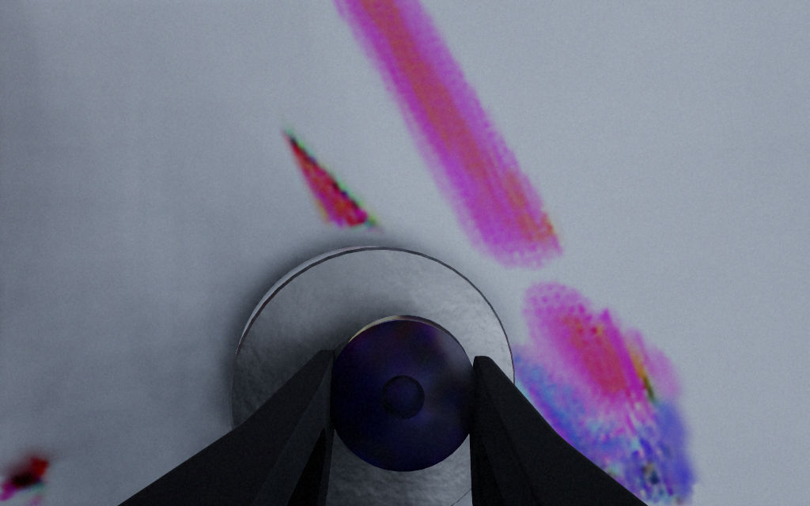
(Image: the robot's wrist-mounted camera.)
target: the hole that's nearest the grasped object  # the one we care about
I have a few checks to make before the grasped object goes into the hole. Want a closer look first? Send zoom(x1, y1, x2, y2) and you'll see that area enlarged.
zoom(220, 196, 530, 506)
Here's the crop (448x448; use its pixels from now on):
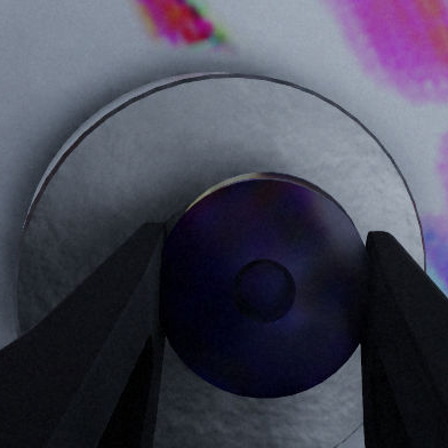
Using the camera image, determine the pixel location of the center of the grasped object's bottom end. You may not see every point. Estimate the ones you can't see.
x=265, y=270
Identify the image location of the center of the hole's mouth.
x=231, y=283
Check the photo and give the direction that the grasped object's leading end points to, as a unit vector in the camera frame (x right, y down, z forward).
[0.02, 0.00, 1.00]
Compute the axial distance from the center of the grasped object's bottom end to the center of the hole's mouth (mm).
13
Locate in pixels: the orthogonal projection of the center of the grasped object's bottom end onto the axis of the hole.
x=248, y=307
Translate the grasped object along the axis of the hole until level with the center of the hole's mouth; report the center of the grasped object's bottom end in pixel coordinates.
x=247, y=250
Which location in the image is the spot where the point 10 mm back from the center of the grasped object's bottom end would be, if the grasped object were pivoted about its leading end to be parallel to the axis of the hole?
x=283, y=289
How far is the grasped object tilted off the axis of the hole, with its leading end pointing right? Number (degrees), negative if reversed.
14
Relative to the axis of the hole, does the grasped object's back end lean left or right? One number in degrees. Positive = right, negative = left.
-14
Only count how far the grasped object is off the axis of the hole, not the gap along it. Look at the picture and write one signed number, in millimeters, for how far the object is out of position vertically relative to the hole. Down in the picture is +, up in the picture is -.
-5 mm
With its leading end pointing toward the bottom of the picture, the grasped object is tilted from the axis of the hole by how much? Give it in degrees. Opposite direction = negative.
1
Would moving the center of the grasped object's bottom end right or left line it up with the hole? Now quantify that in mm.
3 mm left
